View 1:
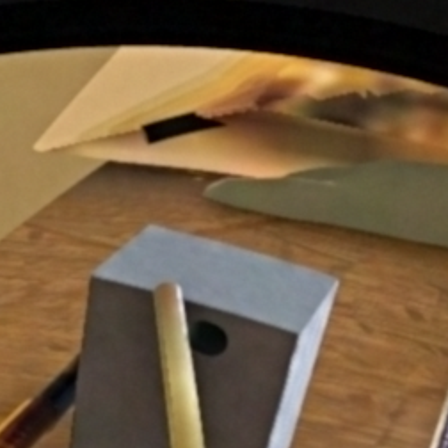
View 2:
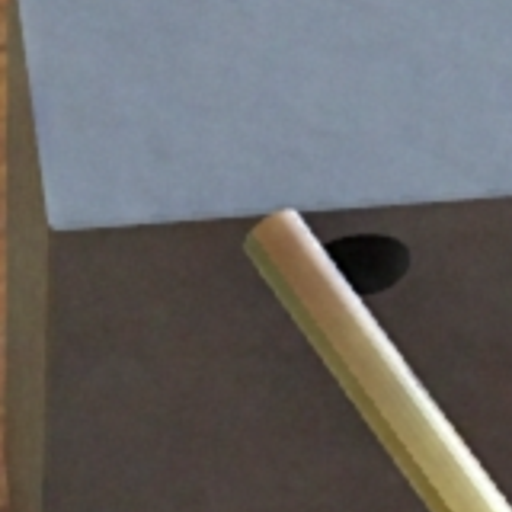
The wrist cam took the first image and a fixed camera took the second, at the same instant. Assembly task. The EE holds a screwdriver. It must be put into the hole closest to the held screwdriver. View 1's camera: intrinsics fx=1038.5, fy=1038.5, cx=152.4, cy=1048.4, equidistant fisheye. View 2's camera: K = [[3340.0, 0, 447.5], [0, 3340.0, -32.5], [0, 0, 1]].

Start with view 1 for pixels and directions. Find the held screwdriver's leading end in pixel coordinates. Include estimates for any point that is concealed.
(167, 290)
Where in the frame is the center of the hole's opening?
(206, 338)
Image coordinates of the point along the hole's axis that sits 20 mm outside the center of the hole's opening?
(169, 383)
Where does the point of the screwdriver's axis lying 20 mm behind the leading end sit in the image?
(169, 355)
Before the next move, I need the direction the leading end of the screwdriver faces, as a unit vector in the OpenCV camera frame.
[-0.01, -0.96, 0.26]
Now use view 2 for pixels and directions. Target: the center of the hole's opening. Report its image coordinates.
(358, 265)
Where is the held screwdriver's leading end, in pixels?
(268, 227)
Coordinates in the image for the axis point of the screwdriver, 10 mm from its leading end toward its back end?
(338, 336)
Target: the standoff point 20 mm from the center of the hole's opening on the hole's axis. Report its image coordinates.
(405, 484)
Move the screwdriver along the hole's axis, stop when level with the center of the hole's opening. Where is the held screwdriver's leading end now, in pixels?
(262, 194)
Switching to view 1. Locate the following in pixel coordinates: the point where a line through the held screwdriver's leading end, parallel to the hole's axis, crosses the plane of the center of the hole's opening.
(173, 285)
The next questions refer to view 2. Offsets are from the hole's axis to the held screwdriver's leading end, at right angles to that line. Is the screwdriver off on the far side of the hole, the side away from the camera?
No
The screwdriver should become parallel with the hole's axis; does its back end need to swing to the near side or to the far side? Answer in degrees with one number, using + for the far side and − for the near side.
-12
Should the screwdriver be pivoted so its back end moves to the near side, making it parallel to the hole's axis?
Yes
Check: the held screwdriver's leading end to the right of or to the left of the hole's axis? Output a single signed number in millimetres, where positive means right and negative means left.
-5.8
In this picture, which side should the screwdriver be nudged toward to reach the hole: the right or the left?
It should be nudged toward the right.
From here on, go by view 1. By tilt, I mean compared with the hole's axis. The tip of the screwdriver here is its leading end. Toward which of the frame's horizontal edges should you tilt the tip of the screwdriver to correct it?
Toward the bottom edge
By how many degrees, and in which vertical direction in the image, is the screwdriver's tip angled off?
11° up
